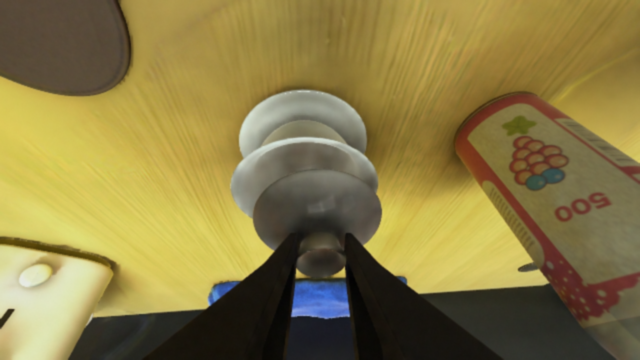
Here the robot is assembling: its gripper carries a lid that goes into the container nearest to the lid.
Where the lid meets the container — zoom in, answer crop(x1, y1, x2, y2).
crop(190, 90, 450, 350)
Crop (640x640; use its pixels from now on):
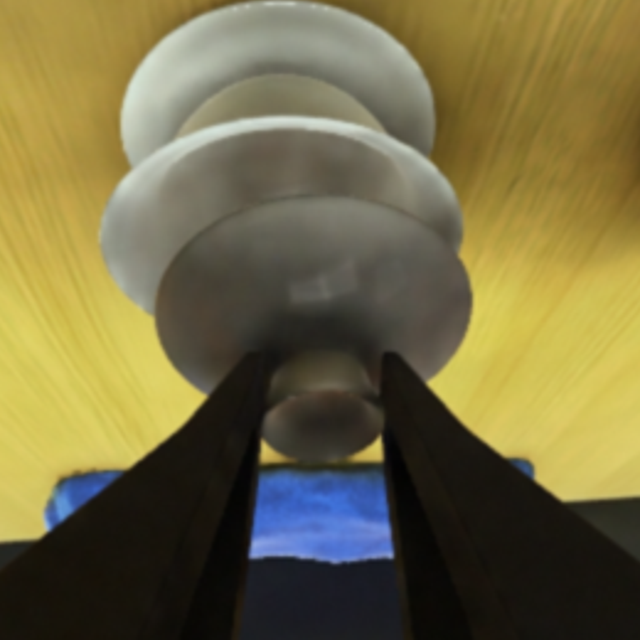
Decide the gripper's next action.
Swing the lid's back end 11.5° further from the camera, pivoting on its leading end. Move the lid 6 mm to the left and 6 mm nearer to the camera. Then guide it straight in.
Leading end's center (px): (315, 320)
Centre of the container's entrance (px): (285, 259)
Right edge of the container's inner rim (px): (449, 248)
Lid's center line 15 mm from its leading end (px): (318, 371)
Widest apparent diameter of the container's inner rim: 336 px
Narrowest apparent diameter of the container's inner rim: 212 px
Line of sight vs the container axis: 51.9°
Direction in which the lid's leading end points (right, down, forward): [-0.06, -0.59, 0.80]
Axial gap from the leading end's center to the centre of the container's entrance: 15 mm
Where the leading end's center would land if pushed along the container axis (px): (311, 272)
